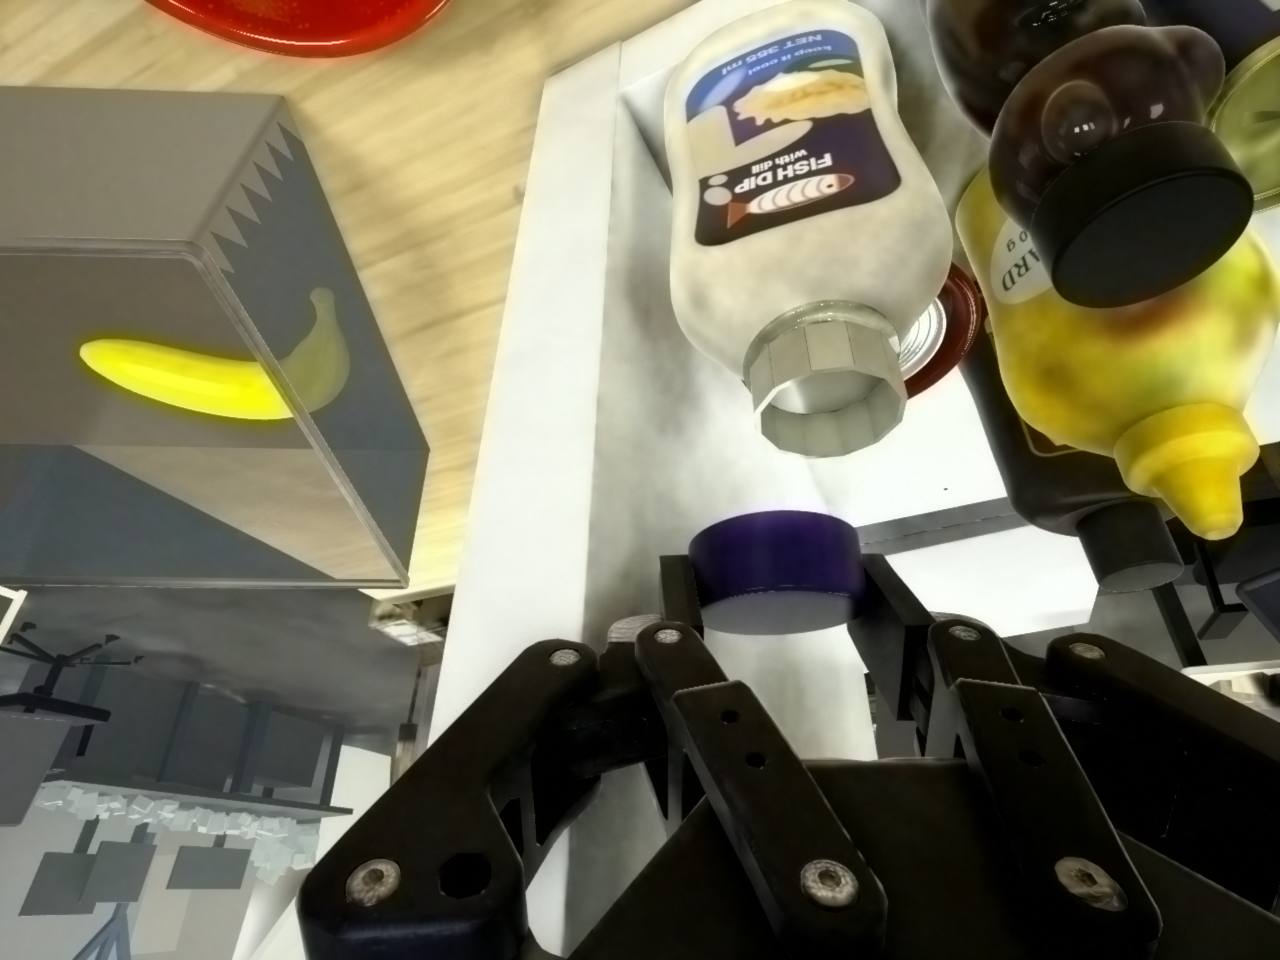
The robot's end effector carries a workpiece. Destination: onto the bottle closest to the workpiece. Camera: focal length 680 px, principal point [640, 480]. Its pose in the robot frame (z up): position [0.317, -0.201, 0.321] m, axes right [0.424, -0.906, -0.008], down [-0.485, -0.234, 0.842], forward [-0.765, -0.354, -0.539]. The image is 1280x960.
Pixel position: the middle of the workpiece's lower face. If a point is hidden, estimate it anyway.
[770, 543]
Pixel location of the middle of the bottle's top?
[828, 417]
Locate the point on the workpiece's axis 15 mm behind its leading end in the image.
[776, 604]
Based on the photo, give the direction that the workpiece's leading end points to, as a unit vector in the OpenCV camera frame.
[-0.01, -0.90, 0.44]
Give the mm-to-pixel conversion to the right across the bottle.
4.3
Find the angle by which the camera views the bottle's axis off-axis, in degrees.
53.6°
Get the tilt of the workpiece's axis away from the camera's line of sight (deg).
69.9°
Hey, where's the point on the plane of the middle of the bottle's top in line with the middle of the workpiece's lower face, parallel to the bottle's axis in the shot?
[760, 452]
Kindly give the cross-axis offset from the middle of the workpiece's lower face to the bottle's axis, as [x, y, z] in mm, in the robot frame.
[19.8, -6.4, 0.0]
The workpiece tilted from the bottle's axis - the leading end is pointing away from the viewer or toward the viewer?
Toward
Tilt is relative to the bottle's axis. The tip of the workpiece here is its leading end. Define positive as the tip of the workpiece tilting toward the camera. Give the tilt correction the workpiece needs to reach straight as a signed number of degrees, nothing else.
-6.7
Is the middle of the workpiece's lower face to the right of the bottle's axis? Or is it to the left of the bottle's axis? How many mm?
Left, 18 mm
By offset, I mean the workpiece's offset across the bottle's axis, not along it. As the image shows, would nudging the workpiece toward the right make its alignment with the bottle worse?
No
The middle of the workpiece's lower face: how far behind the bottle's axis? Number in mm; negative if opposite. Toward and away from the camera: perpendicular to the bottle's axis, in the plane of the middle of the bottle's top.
+11
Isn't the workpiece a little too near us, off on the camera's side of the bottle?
No
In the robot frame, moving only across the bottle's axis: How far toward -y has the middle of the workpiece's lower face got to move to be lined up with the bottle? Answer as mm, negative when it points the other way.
+6
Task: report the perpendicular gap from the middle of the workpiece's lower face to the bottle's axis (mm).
21 mm
